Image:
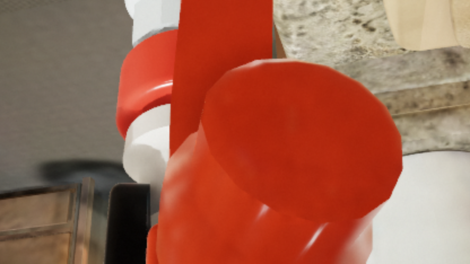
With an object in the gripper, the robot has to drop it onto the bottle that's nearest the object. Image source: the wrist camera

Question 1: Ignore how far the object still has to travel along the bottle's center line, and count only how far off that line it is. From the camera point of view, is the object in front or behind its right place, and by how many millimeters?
Behind, 3 mm
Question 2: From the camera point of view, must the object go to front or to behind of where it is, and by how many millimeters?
To front, 3 mm
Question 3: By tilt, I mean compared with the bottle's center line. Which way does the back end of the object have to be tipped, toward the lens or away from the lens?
Away from the lens
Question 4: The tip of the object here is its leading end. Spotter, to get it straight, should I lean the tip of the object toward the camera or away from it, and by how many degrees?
Toward the camera, 11°
